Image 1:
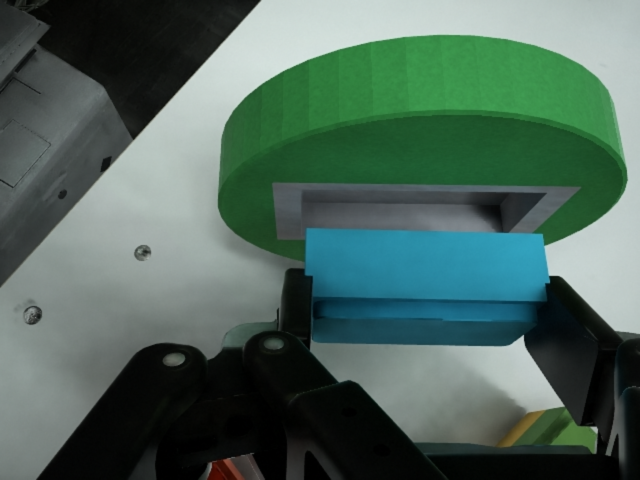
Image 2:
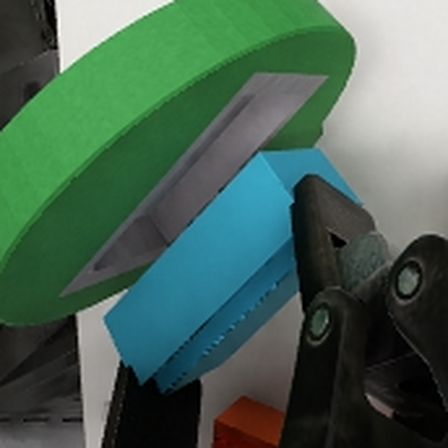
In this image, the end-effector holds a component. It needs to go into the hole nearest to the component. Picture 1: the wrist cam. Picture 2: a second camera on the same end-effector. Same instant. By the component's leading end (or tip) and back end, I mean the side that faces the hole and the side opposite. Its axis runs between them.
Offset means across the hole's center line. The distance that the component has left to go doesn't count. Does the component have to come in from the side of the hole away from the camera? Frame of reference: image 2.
No
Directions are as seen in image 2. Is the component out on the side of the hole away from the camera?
No
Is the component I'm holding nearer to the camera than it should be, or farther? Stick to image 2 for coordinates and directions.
It's nearer than it should be.
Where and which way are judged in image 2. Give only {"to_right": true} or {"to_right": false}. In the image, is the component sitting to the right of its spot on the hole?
{"to_right": false}
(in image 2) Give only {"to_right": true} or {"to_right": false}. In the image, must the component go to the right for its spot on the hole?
{"to_right": true}
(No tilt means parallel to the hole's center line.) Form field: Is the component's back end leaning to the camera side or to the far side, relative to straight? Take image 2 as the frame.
The back end leans 3° to the camera side.
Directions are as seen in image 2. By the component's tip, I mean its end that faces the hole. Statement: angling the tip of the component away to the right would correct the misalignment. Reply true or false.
false
